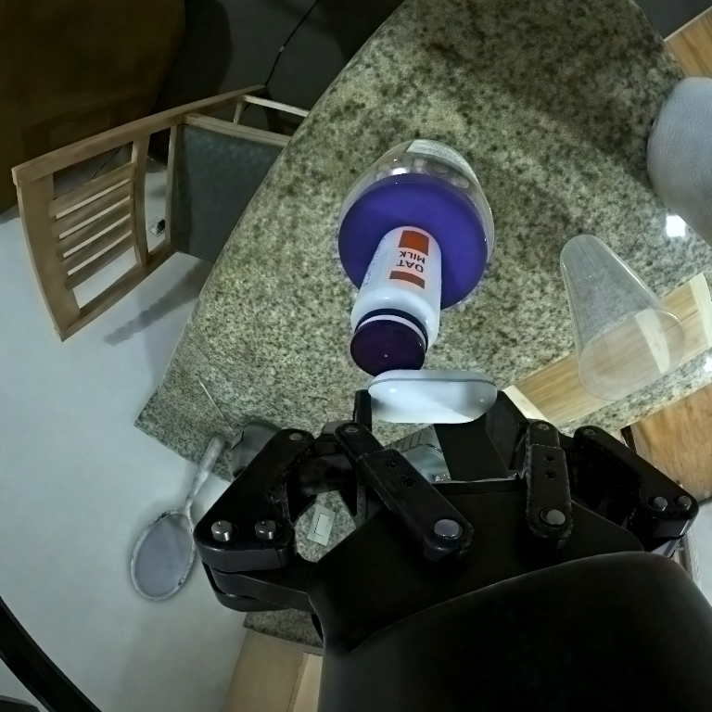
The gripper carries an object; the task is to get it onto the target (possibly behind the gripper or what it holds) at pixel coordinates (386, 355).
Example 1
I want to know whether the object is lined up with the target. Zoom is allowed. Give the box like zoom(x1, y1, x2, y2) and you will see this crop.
zoom(280, 230, 560, 510)
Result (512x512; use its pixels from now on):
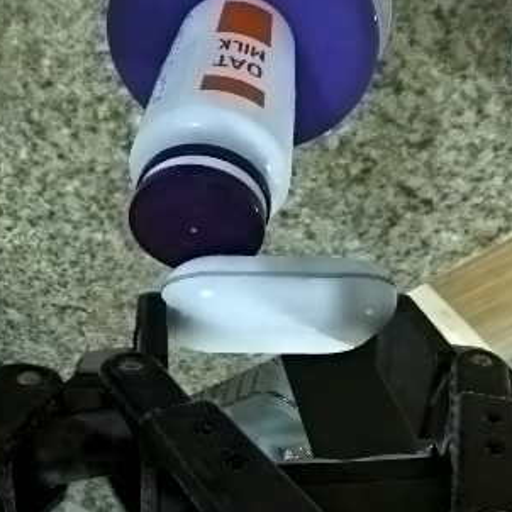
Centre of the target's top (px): [195, 228]
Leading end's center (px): [275, 274]
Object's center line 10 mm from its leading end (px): [276, 311]
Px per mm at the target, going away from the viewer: 2.6
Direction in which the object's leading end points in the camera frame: [0.04, -0.93, 0.37]
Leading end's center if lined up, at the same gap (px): [187, 261]
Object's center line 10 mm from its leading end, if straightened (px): [272, 303]
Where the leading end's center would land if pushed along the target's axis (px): [278, 241]
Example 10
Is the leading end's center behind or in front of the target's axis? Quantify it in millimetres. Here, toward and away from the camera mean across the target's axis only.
In front, 0.5 mm
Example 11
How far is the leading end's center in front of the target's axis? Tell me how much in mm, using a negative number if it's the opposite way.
0.5
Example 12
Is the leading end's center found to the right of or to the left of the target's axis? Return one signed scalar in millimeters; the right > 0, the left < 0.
23.3
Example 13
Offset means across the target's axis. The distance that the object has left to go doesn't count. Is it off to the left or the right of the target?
right
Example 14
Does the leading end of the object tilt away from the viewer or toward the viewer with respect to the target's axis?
Toward
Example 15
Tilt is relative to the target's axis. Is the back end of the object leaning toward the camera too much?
No
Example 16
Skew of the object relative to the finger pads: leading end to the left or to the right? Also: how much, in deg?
Right, 0.6 degrees
